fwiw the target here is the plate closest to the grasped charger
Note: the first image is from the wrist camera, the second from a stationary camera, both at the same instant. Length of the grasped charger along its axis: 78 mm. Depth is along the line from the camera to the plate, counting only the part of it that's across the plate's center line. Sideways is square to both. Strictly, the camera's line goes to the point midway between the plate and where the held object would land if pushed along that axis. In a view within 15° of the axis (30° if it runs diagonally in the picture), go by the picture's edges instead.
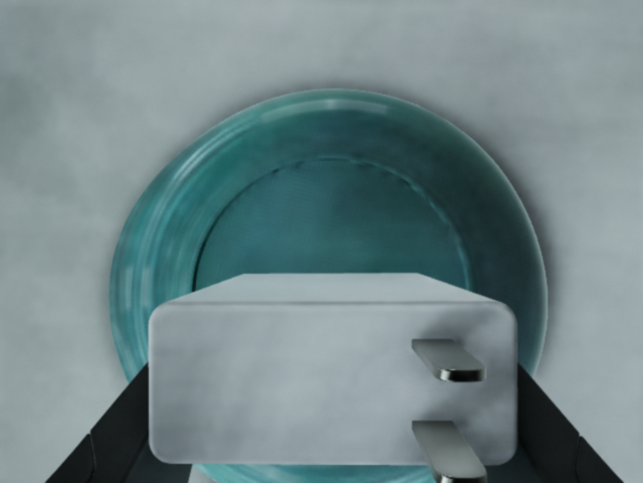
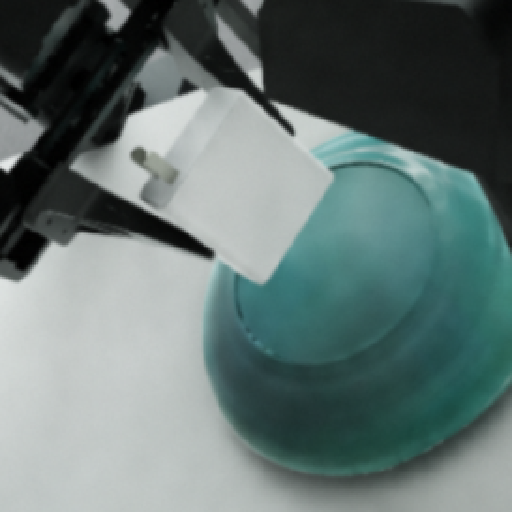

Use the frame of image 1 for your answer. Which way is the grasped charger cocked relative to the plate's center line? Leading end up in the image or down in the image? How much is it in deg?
up, 5°

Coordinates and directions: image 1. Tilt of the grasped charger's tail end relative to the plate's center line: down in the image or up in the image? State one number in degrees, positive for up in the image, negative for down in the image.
-5

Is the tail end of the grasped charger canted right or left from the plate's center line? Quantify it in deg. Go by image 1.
right, 1°

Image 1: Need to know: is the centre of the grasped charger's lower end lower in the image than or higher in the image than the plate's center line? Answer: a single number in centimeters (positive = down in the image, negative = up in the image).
0.60
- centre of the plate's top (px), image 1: [332, 293]
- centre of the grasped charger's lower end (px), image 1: [330, 315]
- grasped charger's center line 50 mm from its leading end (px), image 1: [331, 362]
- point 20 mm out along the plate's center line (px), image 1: [331, 295]
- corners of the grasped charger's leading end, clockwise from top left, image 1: [234, 273], [427, 272], [428, 358], [234, 358]
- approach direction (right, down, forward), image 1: [0.04, 0.10, 0.99]
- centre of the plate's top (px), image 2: [326, 258]
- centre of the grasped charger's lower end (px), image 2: [283, 223]
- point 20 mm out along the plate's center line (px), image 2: [302, 236]
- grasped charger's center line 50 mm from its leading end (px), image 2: [208, 160]
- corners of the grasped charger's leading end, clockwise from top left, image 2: [301, 164], [337, 175], [264, 288], [232, 269]
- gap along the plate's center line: 2.78 cm
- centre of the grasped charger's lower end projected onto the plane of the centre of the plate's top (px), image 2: [317, 254]
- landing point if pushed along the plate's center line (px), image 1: [331, 310]
